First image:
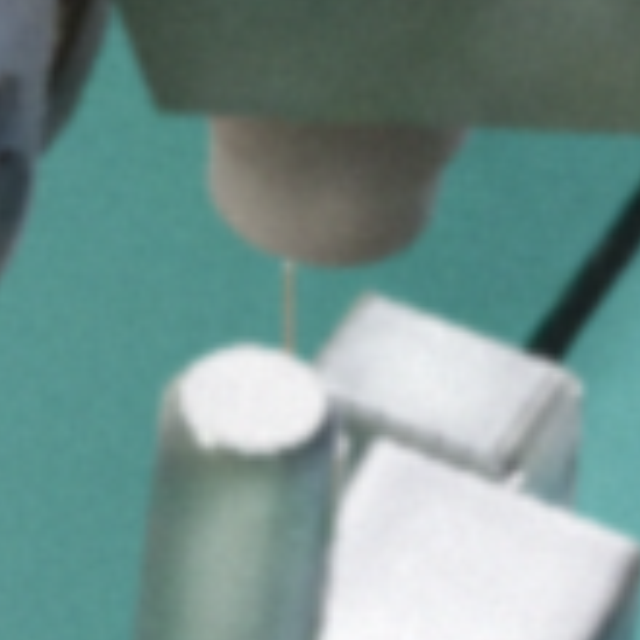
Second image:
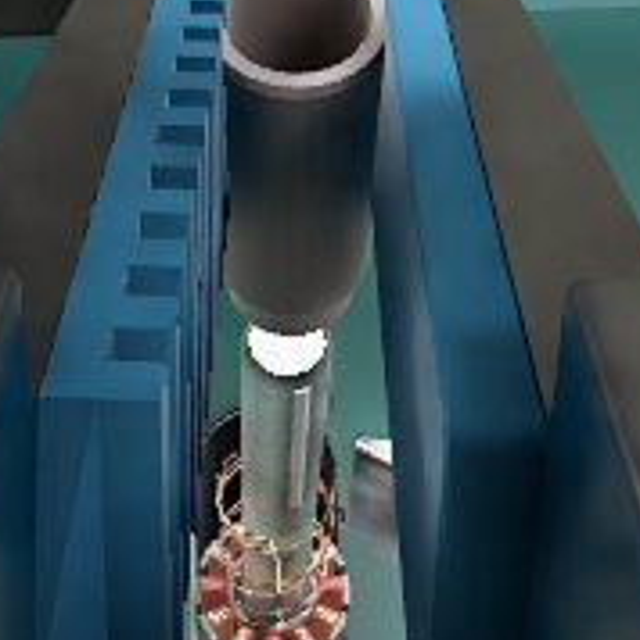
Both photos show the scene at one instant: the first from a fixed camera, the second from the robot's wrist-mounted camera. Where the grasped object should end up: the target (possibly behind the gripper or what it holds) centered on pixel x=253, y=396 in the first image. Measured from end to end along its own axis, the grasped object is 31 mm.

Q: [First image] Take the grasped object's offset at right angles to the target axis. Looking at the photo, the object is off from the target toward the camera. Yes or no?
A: Yes
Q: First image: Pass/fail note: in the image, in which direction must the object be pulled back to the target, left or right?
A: Left
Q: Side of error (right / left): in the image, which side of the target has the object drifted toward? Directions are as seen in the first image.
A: Right
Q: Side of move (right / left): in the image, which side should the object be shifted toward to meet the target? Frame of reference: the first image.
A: Left
